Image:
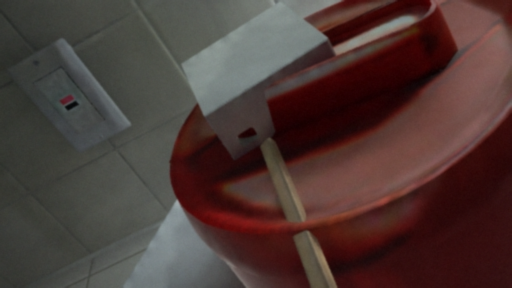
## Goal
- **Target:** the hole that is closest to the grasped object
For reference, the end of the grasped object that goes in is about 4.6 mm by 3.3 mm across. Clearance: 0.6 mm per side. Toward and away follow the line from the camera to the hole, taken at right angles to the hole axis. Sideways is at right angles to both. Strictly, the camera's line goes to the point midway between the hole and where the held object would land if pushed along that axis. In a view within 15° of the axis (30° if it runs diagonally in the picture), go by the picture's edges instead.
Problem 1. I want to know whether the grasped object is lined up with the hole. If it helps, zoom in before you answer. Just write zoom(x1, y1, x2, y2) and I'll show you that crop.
zoom(210, 100, 310, 200)
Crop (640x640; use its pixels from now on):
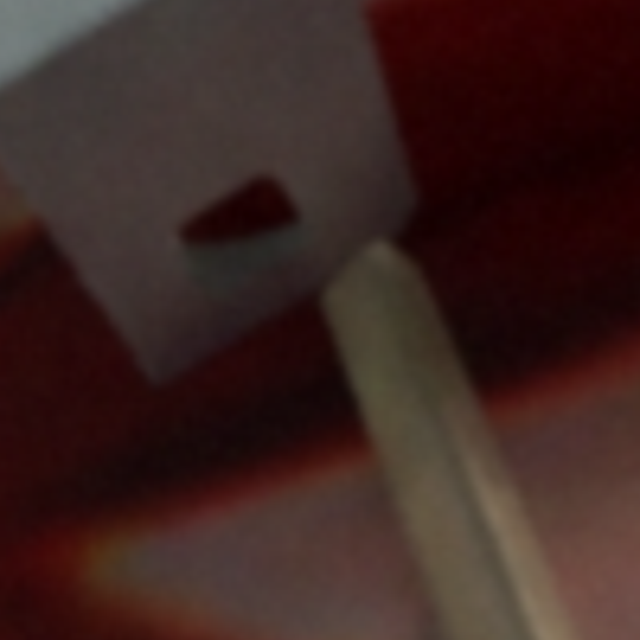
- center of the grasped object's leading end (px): [370, 286]
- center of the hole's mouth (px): [241, 235]
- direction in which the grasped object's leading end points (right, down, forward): [-0.18, -0.49, 0.85]
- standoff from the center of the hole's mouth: 3.2 mm
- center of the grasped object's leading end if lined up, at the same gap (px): [257, 264]
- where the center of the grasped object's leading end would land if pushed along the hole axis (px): [352, 256]
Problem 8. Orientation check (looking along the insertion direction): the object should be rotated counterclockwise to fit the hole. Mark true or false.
False
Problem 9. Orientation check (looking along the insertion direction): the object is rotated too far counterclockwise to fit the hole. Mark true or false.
True
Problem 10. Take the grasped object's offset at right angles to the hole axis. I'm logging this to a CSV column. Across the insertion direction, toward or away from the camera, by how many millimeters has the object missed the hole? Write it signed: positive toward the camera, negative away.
-4.2
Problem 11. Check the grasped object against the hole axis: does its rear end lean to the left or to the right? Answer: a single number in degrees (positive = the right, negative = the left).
-5
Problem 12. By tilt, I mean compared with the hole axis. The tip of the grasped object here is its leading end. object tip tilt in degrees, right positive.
5
